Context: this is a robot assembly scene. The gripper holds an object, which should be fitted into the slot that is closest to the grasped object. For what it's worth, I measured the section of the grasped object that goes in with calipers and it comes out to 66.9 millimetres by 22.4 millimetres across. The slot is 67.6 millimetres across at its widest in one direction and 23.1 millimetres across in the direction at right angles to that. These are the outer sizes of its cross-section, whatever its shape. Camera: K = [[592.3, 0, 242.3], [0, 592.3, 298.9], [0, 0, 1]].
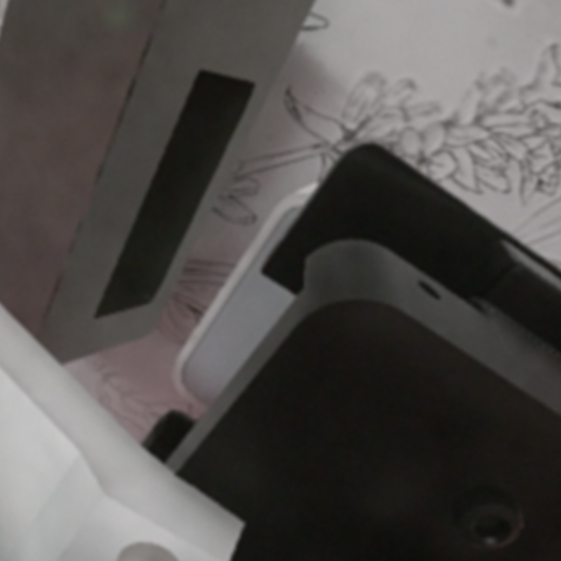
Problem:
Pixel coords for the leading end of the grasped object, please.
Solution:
(236, 278)
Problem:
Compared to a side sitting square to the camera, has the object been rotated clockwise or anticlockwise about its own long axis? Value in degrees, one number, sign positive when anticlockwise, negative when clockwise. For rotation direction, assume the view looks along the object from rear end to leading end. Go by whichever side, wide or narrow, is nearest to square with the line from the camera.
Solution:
25.9
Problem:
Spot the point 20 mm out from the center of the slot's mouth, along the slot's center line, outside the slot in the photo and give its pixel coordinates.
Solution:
(229, 253)
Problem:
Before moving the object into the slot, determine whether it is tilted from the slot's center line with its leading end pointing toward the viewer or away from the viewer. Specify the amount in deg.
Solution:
13.1° toward
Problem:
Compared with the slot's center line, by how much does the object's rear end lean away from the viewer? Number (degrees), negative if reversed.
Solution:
13.1
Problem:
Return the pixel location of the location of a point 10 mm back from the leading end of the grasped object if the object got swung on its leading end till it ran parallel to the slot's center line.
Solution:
(263, 301)
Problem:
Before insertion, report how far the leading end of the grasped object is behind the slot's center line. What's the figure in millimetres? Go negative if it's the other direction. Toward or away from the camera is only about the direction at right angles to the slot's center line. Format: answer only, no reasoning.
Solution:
18.5
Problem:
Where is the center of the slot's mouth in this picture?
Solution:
(172, 205)
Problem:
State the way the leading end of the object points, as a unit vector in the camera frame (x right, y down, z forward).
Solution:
[-0.78, -0.61, 0.12]
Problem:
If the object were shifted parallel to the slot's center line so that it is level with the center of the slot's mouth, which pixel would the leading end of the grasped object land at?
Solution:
(189, 239)
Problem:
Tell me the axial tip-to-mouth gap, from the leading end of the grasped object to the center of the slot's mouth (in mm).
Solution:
18.0
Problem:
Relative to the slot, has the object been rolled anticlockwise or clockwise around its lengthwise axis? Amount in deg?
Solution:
1.3° clockwise
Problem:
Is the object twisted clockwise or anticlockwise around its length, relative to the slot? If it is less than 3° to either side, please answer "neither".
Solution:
neither
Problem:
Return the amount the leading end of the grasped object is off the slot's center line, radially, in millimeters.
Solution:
18.9
